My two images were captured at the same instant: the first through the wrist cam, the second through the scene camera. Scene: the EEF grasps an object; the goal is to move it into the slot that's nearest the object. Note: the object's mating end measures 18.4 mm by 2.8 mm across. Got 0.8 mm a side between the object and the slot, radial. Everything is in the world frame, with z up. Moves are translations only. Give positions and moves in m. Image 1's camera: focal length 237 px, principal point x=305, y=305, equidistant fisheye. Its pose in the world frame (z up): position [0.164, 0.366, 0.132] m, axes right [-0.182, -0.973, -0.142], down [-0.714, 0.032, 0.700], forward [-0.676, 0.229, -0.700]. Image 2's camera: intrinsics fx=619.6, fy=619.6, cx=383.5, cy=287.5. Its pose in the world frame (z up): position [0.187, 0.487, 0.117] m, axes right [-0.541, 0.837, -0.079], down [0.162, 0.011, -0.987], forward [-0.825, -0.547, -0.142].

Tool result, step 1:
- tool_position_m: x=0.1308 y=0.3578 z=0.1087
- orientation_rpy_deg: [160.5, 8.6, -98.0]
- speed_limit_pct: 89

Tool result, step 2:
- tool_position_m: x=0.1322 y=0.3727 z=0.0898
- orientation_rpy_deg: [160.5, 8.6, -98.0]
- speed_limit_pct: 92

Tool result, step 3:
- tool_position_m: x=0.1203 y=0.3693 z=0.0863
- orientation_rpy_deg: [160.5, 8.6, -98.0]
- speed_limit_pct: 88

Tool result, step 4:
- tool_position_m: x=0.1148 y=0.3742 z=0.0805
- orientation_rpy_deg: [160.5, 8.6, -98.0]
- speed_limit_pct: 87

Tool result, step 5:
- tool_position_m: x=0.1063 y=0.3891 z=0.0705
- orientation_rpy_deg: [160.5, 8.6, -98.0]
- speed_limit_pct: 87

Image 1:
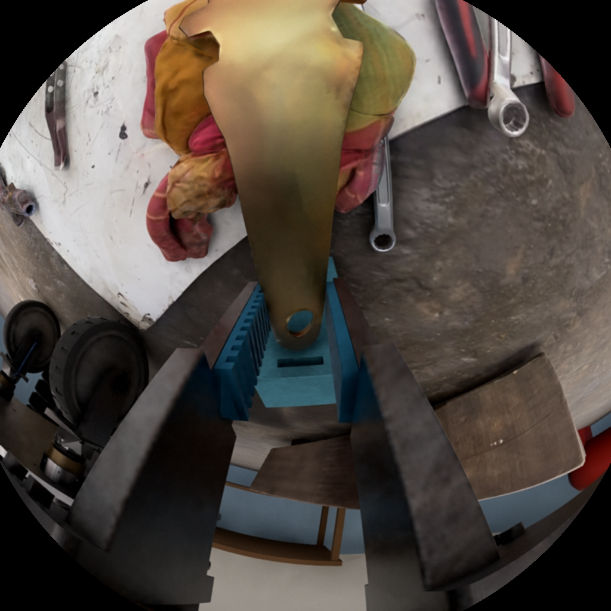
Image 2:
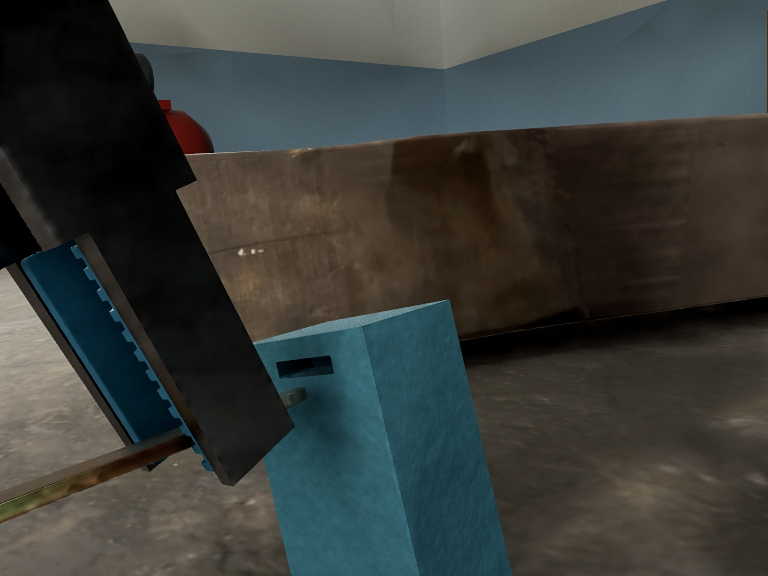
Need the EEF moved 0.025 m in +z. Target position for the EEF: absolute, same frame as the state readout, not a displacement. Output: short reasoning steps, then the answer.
Now at x=0.1063 y=0.3891 z=0.0705
Move by x=0.0000 y=0.0000 z=0.0250
x: 0.1063 + 0.0000 = 0.1063
y: 0.3891 + 0.0000 = 0.3891
z: 0.0705 + 0.0250 = 0.0955
=> x=0.1063 y=0.3891 z=0.0955
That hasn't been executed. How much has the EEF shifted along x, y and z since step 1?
x=-0.0245 y=0.0313 z=-0.0382
